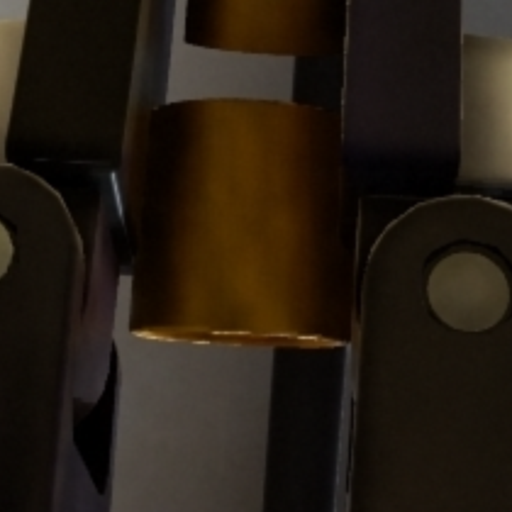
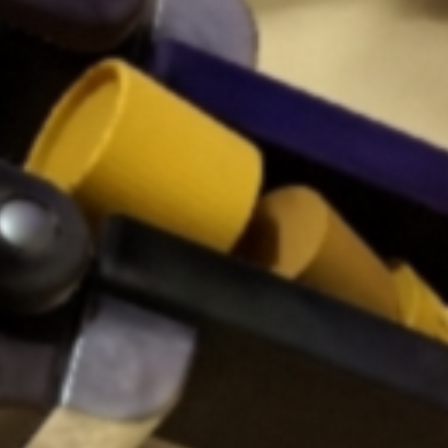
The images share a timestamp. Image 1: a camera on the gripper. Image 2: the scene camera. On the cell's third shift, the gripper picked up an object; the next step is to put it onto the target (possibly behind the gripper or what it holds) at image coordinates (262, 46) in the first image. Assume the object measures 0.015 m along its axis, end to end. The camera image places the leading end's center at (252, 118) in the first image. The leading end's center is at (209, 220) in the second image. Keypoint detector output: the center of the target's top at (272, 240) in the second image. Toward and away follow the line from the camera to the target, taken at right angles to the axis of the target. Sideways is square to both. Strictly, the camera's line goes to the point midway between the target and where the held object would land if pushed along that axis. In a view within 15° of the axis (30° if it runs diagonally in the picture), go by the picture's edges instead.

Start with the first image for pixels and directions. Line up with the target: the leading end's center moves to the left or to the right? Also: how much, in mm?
0 mm

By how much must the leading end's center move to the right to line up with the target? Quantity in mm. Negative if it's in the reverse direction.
0

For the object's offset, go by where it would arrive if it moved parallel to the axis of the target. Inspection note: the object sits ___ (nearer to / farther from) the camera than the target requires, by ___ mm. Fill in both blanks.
Nearer to, 3 mm

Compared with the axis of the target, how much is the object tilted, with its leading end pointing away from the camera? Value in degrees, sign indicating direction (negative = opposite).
+19

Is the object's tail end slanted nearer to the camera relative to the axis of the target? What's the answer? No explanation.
Yes

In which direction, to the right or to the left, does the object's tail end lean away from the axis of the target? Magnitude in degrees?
Right, 1 deg
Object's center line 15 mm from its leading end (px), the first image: (240, 335)
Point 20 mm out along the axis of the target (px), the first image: (243, 317)
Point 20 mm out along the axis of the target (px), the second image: (144, 108)
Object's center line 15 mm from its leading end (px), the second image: (73, 136)
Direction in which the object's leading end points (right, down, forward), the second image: [0.78, 0.44, 0.44]
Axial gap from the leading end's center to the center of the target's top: 5 mm
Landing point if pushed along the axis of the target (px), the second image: (239, 250)
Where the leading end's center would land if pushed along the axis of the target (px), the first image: (257, 50)

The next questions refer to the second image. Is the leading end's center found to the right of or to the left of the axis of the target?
Left

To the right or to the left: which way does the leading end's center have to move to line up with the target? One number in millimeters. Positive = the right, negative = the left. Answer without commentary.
+3

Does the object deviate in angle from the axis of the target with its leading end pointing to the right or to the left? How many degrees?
Right, 13 deg
